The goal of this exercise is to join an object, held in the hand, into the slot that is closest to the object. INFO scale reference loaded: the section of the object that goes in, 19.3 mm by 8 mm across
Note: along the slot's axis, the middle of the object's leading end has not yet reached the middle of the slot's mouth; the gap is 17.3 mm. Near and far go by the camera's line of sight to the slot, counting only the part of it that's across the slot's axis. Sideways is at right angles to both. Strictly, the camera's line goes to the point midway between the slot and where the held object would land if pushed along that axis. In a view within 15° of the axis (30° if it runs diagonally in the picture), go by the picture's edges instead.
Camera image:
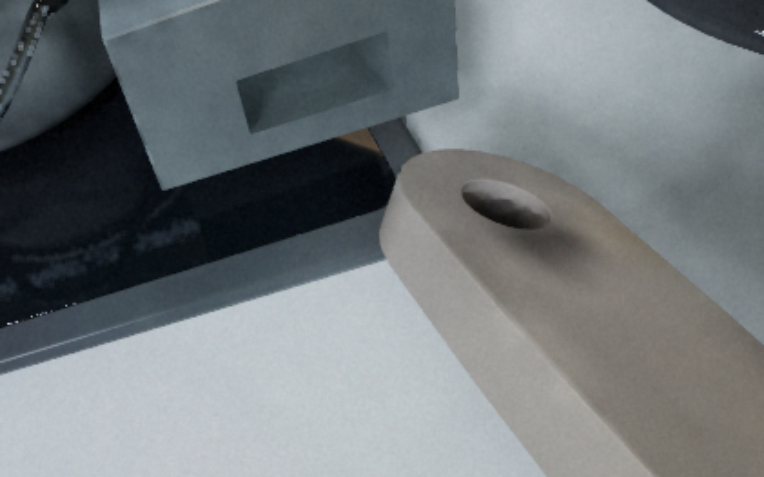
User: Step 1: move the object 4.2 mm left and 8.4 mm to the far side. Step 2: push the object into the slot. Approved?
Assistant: No. That move goes the wrong way. Roll the object 20.7 degrees counterclockwise, as seen from its back end. Shift the object 4.2 mm left and 8.4 mm to the near side. Then push it straight in.
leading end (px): (438, 176)
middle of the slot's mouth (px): (315, 85)
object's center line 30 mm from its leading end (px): (670, 431)
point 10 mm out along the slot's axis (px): (344, 122)
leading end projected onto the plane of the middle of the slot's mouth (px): (372, 104)
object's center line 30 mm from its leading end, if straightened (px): (667, 429)
